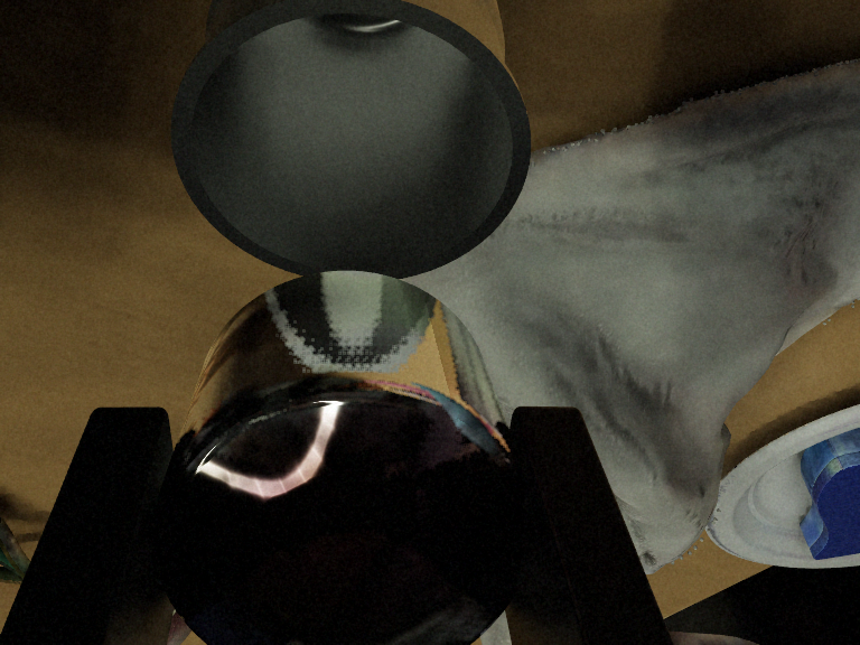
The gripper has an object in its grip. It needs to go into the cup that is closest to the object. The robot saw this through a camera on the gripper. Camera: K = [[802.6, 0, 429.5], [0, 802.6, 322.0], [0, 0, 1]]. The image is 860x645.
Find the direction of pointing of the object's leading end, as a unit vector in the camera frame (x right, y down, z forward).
[-0.09, -0.39, 0.92]
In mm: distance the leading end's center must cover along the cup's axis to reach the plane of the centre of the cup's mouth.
45 mm
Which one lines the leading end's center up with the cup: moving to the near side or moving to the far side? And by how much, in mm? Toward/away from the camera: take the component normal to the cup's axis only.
4 mm to the near side
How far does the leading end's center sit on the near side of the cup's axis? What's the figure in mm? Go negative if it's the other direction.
-4
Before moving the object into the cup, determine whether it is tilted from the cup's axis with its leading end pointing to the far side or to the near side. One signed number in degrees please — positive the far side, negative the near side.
27
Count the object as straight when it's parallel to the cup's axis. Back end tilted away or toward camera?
toward
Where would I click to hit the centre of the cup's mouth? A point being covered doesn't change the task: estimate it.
x=354, y=160
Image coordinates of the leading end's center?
x=346, y=404
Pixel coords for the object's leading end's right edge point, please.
x=488, y=406
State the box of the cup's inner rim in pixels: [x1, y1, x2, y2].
[191, 12, 511, 269]
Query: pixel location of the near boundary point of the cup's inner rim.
x=359, y=11
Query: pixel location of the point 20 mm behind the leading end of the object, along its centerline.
x=346, y=493
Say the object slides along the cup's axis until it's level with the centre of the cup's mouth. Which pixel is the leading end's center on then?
x=354, y=179
